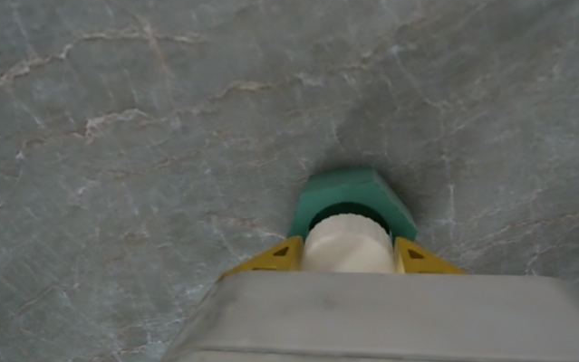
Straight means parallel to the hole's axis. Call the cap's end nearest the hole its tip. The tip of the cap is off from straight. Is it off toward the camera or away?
toward
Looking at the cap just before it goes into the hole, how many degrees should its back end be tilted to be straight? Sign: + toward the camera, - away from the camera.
+4°
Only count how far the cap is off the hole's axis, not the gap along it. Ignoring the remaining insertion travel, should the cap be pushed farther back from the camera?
No.
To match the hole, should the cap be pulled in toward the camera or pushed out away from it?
Pulled in
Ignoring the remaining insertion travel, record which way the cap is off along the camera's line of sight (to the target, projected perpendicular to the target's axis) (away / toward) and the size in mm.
Away, 1.9 mm
